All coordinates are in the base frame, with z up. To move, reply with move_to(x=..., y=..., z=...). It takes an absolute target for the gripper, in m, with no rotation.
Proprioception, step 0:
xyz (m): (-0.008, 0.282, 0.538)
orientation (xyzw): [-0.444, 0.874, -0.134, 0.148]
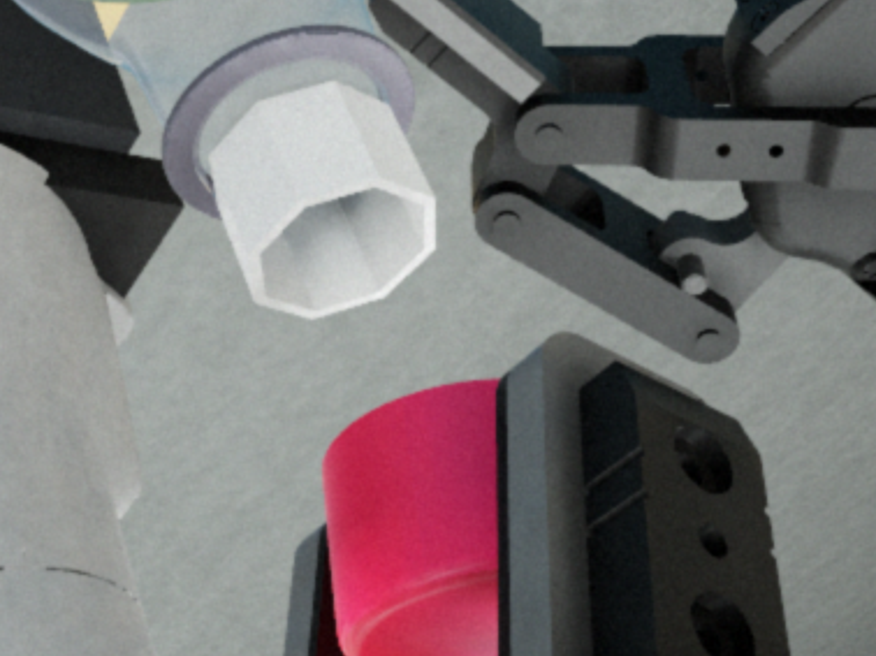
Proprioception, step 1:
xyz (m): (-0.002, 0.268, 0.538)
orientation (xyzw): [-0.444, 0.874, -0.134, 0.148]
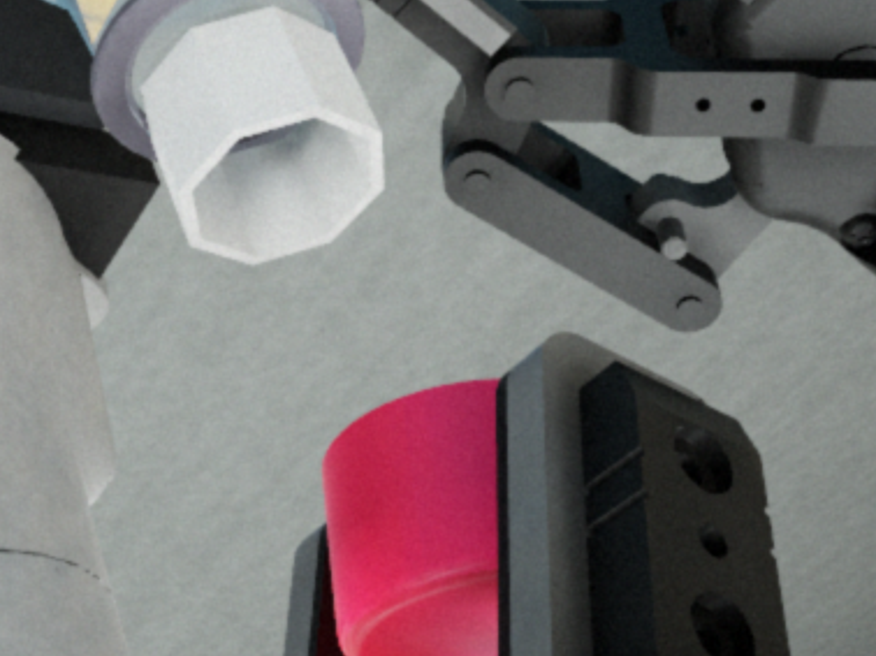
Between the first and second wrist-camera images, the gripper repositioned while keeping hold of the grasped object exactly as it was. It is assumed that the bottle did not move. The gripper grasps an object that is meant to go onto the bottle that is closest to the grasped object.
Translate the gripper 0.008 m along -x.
move_to(x=-0.010, y=0.268, z=0.538)

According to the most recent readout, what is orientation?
[-0.444, 0.874, -0.134, 0.148]
